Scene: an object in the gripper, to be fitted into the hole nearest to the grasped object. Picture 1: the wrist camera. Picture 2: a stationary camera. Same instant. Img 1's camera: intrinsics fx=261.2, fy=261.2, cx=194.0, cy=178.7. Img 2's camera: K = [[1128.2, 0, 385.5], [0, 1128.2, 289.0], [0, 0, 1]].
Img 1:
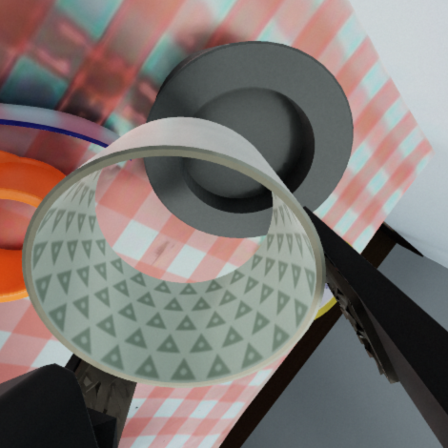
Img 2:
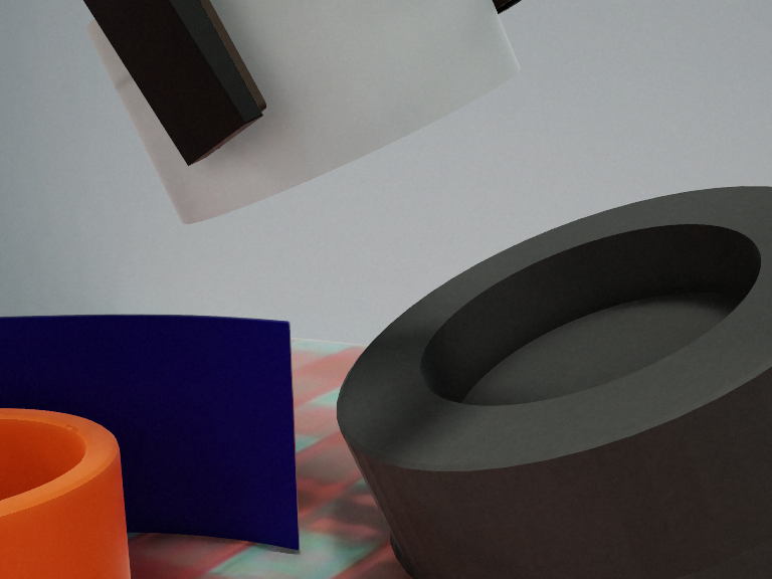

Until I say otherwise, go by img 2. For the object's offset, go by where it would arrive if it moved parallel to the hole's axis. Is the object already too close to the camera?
Yes
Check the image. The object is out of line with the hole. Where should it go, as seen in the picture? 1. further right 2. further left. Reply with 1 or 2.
1
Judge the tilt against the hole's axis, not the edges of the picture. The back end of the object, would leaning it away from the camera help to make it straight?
No
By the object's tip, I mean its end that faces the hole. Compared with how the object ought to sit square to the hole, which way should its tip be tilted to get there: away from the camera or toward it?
Away from the camera
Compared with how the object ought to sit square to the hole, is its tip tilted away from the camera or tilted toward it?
Toward it
